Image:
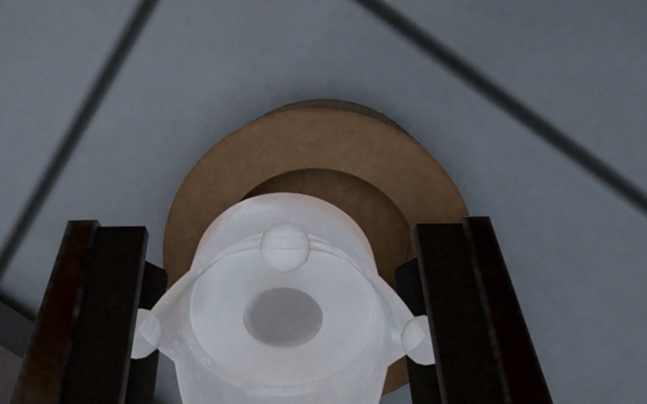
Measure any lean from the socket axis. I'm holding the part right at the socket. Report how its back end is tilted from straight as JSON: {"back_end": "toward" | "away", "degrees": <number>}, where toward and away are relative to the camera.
{"back_end": "away", "degrees": 10.7}
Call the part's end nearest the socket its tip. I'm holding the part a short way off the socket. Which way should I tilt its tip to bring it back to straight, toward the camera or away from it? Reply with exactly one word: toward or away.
away
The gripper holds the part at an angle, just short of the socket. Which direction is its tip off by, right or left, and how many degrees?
Left, 7.4 degrees
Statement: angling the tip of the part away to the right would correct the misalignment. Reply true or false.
true
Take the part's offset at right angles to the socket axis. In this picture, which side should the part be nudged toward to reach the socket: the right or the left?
It should be nudged toward the right.
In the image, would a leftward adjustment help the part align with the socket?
No
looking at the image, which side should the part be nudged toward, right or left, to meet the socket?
right
